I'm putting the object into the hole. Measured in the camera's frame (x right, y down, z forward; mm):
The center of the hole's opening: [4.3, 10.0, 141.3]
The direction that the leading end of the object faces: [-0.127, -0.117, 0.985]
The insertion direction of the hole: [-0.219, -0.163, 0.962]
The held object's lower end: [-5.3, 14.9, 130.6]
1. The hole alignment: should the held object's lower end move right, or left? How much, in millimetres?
Right, 11.9 mm
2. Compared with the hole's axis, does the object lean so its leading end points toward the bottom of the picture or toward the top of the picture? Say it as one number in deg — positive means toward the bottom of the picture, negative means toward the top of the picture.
3
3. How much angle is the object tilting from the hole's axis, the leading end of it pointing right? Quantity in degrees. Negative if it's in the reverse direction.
5
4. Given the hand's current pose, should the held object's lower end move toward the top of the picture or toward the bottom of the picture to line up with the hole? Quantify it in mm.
Up, 3.1 mm
